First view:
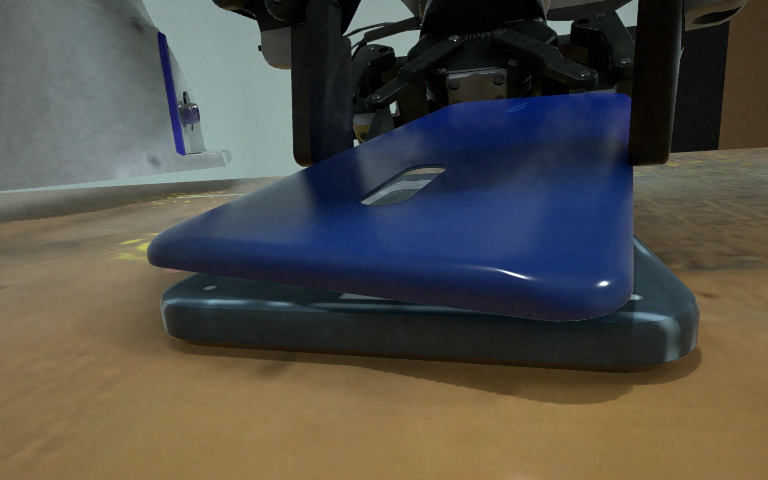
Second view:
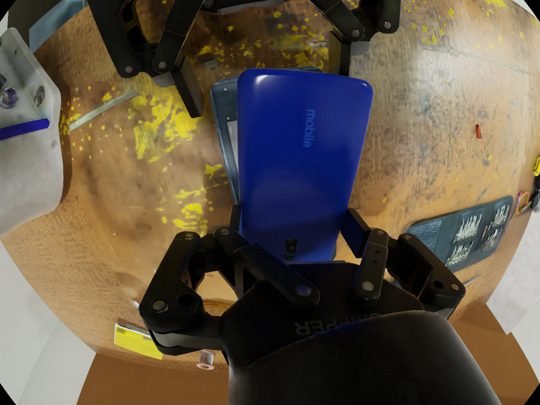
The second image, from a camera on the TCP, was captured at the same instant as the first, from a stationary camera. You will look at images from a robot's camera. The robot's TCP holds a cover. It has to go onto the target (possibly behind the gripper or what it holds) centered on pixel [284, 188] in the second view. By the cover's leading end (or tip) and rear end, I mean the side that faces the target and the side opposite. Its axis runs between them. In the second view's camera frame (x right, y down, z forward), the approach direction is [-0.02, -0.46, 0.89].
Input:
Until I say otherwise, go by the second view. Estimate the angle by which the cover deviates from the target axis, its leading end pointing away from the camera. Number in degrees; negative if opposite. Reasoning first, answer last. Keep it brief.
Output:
Leading end at [296, 198]
10 mm back along its center line: [298, 206]
If it were straight, that would be at [298, 205]
The difference has a component of 1.9 px away from the camera
At about 1.32 px/mm, that's 1.9 / 1.32 = 1.4 mm
Its rear end leans asin(1.4 / 10) = 8° that way, so its leading end points toward the camera
=> -8

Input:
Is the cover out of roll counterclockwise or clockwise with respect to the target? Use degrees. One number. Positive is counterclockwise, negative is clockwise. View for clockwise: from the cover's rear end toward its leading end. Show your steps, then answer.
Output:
Across its leading end, its midline runs from [239, 197] to [349, 199]
Matched to the target, that would run from [240, 206] to [350, 190]
So it's rolled about 11° clockwise
=> -11

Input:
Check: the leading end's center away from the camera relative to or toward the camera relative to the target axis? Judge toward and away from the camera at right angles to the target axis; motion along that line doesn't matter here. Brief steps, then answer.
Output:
The second view: leading end at [296, 198], target at [284, 188]
The first view: leading end at [476, 151], target at [455, 200]
Let g be the gap along the axis, d the offset away from the second view's camera, and s the offset to the right in the second view
s ≈ 6.8 mm
In the second view it looks 8.4 mm out along the axis: 0.41 g + 0.91 d - 0.05 s = 8.4
In the first view it looks 13.7 mm out along the axis: 0.99 g - 0.16 d - 0.01 s = 13.7
Solving: g = 14.4 mm, d = 3.1 mm
=> away
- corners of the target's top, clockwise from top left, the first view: [123, 303], [396, 174], [568, 165], [737, 325]
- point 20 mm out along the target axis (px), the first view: [451, 133]
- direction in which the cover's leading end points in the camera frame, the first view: [0.12, 0.92, 0.37]
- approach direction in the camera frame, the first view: [0.08, 0.97, 0.24]
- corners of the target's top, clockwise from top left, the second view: [205, 83], [325, 64], [336, 262], [254, 275]
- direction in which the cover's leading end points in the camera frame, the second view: [-0.04, -0.58, 0.81]
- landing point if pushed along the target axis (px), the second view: [294, 189]
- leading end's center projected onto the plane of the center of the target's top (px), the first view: [478, 200]
